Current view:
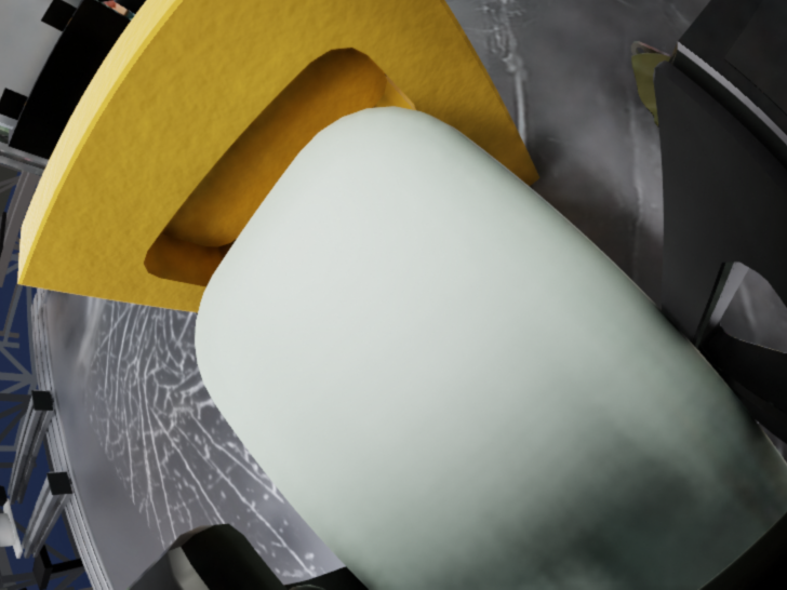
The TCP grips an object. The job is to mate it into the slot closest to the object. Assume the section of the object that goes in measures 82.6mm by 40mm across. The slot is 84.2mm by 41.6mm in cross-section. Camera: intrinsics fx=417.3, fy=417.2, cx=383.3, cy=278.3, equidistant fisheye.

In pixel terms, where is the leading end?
(289, 222)
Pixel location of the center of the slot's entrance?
(274, 192)
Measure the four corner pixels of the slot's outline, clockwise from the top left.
(343, 31), (428, 120), (239, 293), (132, 272)
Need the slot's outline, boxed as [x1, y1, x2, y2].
[132, 31, 428, 293]
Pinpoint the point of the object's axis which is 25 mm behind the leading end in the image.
(351, 290)
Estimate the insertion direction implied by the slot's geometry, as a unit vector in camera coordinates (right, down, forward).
[-0.44, -0.79, 0.41]
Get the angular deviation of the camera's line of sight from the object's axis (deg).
57 degrees
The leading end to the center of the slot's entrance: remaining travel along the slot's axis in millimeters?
10 mm
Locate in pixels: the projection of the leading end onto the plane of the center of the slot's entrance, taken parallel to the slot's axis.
(277, 196)
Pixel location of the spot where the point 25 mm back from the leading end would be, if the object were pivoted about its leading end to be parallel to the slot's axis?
(326, 302)
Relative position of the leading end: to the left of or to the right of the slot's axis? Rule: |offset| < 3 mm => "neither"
neither
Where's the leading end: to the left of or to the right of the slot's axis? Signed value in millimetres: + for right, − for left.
0
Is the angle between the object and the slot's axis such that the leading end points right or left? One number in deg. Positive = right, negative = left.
-15
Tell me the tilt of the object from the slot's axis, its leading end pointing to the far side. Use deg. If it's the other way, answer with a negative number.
-3
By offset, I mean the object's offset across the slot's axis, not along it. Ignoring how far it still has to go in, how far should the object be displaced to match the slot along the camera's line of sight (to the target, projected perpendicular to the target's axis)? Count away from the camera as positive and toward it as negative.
-2 mm
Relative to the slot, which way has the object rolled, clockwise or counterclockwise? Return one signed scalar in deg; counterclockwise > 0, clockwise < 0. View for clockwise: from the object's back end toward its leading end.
-1
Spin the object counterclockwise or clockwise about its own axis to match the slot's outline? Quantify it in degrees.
Counterclockwise, 1 degree
